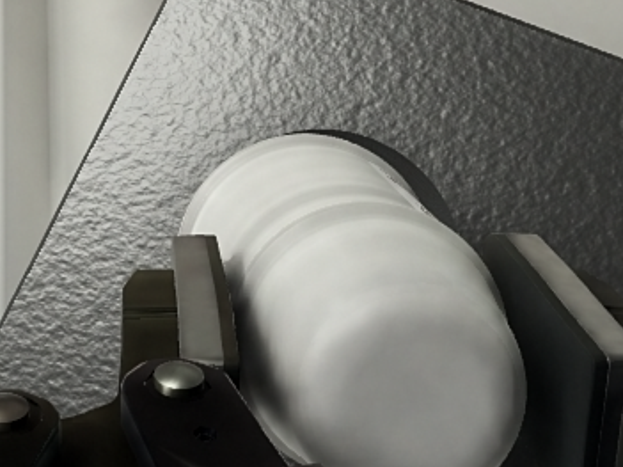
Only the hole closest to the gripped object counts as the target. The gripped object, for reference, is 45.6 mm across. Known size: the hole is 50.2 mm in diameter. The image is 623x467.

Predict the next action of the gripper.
Tilt the gripped object's rear end 13° left and 20° up in the image, pivoting on its leading end. Shift the gripped object 2.6 mm right. Then push it straight in.
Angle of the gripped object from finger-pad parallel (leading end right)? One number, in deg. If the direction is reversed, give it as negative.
0
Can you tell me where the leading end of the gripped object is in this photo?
(303, 261)
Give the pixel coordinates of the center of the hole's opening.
(321, 261)
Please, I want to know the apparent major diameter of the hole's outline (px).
280 px
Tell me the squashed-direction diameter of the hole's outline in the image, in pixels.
270 px
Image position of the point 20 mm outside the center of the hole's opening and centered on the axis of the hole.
(313, 246)
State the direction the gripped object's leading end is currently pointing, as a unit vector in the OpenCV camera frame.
[0.01, -0.02, 1.00]
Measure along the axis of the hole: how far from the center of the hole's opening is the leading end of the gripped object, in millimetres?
Hard to tell when looking along the axis: probably 0 to 20 mm. A side view would help.
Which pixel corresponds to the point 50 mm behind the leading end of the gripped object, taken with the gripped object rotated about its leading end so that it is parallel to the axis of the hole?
(273, 216)
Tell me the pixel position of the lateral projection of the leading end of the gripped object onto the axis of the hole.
(318, 255)
